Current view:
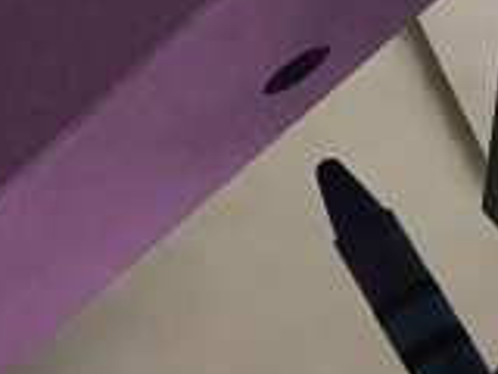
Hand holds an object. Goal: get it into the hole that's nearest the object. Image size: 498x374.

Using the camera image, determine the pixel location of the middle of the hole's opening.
[296, 70]

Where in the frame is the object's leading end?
[323, 161]

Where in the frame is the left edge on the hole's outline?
[263, 93]

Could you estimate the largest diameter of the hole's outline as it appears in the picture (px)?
81

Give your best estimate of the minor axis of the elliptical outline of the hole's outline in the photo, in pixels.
22

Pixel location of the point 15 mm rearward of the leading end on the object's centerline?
[389, 271]

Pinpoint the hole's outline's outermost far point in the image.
[302, 79]

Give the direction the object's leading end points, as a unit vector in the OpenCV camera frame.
[-0.50, -0.81, 0.31]

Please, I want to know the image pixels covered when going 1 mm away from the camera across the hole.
2.4

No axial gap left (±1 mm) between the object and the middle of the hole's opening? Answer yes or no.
no

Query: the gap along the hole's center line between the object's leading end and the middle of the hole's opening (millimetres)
8.3

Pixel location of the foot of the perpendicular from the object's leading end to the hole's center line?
[337, 129]

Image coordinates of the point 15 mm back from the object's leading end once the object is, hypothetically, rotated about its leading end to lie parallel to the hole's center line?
[397, 267]

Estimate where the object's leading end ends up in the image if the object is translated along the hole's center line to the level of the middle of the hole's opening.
[283, 103]

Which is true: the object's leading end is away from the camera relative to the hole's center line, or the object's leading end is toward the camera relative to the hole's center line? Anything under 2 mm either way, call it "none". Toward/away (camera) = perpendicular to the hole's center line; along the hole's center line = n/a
away

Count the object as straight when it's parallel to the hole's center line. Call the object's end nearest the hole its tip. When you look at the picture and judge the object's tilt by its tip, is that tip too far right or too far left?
The tip is too far right.

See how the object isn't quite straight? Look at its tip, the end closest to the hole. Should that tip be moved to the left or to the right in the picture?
Left

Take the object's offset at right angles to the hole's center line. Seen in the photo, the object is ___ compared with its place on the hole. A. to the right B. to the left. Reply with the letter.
B

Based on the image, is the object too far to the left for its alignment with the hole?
Yes
